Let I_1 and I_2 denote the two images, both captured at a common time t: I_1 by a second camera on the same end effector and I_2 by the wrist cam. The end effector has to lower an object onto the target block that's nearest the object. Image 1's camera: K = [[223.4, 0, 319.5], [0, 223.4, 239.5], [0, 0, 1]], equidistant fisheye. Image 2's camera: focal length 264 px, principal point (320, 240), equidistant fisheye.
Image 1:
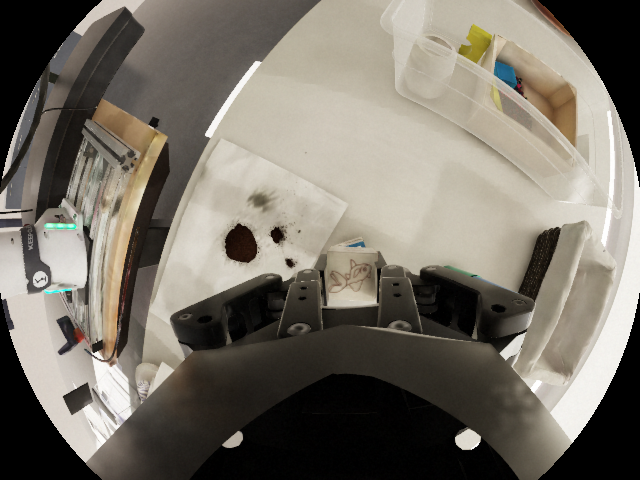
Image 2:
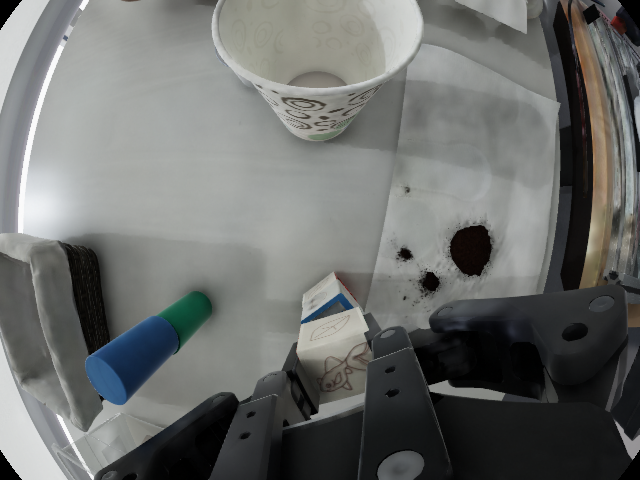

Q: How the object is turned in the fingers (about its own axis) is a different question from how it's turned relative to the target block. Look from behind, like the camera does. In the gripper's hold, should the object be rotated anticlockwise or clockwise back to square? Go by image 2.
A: It should be rotated anticlockwise by 6 degrees.
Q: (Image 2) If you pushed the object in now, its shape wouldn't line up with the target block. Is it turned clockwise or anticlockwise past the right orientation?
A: It's turned clockwise past it.
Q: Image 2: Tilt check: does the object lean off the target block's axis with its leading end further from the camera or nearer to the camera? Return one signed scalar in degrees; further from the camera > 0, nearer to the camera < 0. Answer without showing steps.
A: +1
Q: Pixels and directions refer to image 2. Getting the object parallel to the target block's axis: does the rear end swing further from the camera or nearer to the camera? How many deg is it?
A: 1 degree further
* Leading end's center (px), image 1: (351, 267)
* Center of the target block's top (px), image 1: (351, 263)
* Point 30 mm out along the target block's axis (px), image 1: (351, 270)
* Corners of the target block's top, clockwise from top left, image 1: (327, 251), (363, 240), (374, 275), (338, 285)
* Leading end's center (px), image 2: (338, 340)
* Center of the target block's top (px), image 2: (335, 326)
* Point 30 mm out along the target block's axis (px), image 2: (340, 351)
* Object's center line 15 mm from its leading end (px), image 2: (340, 354)
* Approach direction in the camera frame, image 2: [-0.01, -0.10, 1.00]
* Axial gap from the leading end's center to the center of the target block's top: 17.9 mm
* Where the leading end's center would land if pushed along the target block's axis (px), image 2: (336, 326)
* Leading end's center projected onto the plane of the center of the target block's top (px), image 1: (351, 263)
